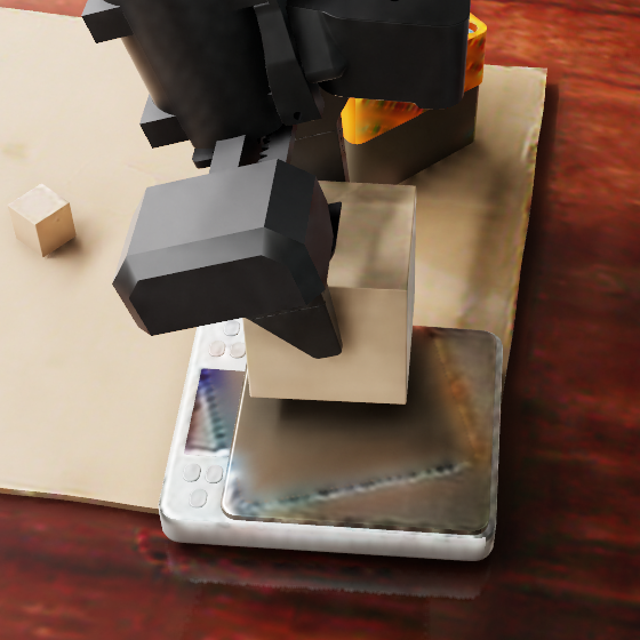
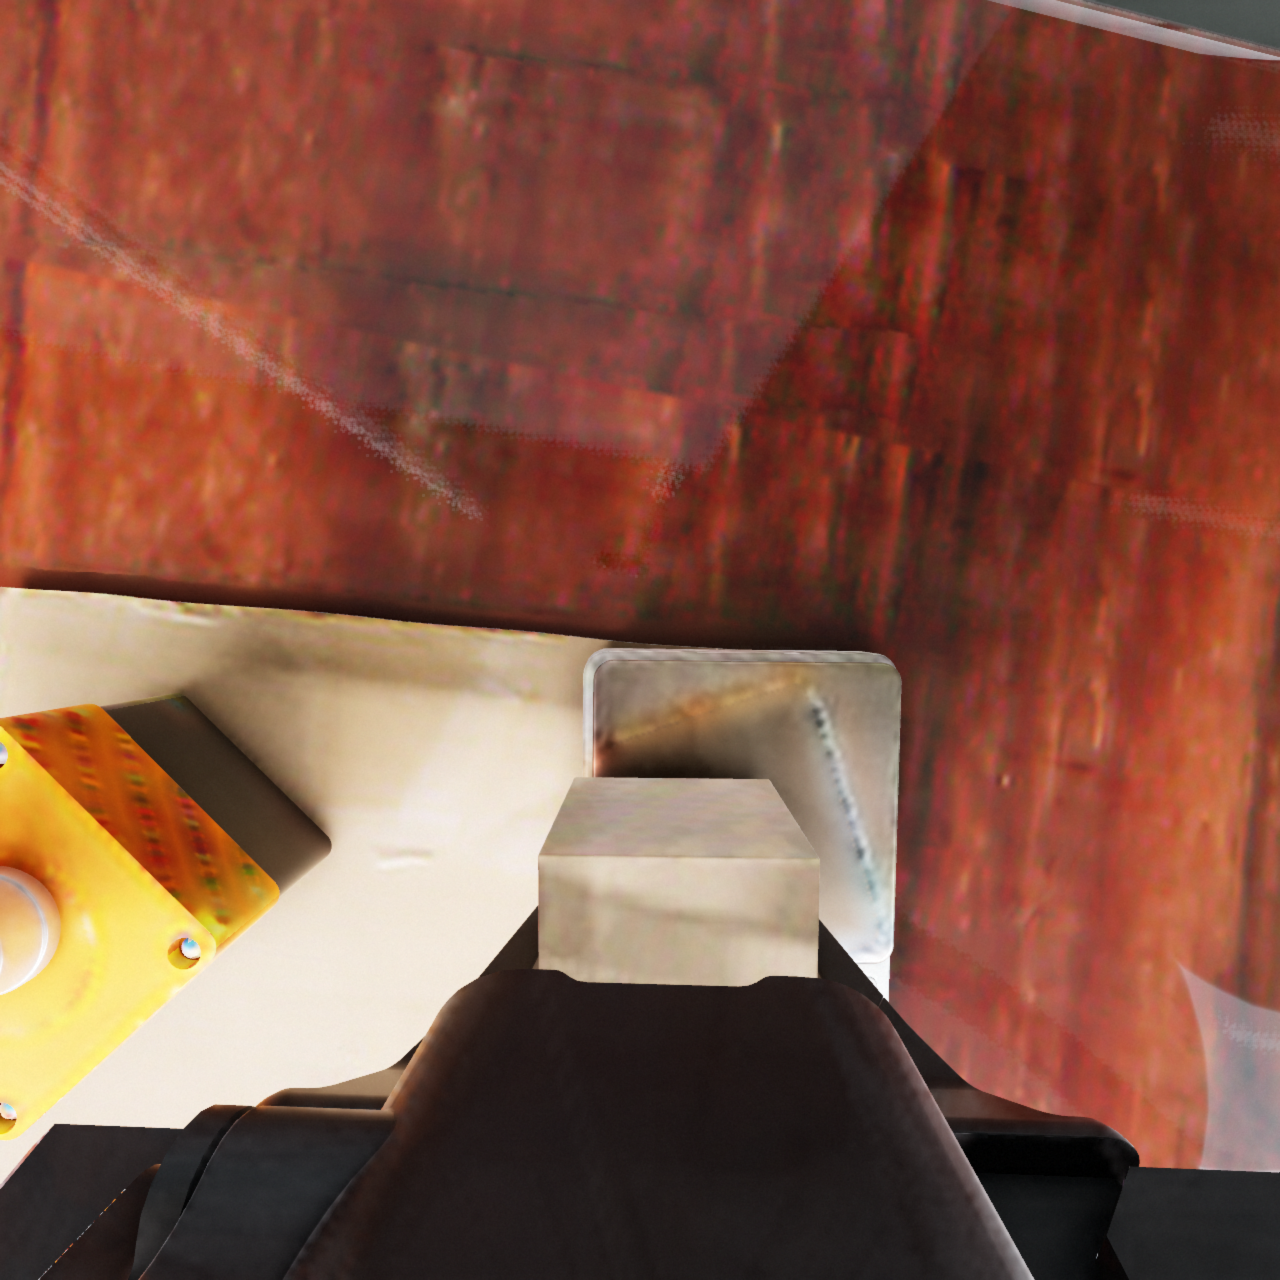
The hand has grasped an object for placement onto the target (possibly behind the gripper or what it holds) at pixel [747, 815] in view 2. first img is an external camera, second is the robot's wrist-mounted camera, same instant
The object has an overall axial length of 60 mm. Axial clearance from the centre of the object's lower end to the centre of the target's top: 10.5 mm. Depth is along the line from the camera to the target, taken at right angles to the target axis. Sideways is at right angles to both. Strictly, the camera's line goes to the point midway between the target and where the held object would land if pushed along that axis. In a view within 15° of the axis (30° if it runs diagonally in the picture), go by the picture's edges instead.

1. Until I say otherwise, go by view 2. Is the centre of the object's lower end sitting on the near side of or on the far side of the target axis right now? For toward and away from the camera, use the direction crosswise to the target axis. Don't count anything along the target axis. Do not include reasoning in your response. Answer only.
far side
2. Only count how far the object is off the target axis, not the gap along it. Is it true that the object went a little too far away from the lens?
Yes
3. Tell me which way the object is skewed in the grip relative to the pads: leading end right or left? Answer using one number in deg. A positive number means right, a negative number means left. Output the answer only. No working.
-1
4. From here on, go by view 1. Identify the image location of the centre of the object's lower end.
(335, 346)
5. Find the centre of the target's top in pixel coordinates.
(366, 416)
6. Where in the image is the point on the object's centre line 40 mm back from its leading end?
(332, 271)
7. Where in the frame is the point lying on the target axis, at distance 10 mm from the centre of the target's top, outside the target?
(366, 400)
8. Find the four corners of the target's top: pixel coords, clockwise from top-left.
(254, 311), (498, 329), (489, 531), (216, 514)
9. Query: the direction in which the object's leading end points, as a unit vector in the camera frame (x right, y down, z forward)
[-0.07, 0.69, 0.72]
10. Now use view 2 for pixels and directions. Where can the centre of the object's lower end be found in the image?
(670, 873)
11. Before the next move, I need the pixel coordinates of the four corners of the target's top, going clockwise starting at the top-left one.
(592, 659), (904, 662), (895, 966), (589, 970)
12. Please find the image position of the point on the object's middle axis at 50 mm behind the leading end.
(675, 967)
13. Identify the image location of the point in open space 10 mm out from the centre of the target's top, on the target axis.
(754, 826)
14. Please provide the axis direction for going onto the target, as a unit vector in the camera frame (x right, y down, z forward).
[-0.05, -0.04, 1.00]
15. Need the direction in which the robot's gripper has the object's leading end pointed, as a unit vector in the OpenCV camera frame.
[0.03, -0.06, 1.00]
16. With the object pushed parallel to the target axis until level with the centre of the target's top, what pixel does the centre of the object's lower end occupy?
(667, 860)
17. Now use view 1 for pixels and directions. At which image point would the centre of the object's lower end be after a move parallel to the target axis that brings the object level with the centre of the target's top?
(335, 363)
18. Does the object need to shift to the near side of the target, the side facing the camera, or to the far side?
near
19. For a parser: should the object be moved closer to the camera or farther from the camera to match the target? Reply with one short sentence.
It should be moved closer to the camera.
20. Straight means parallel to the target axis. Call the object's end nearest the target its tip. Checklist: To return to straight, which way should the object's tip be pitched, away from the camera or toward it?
The tip should be pitched 4° away from the camera.
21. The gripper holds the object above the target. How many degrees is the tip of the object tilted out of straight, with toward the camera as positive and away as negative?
+4°
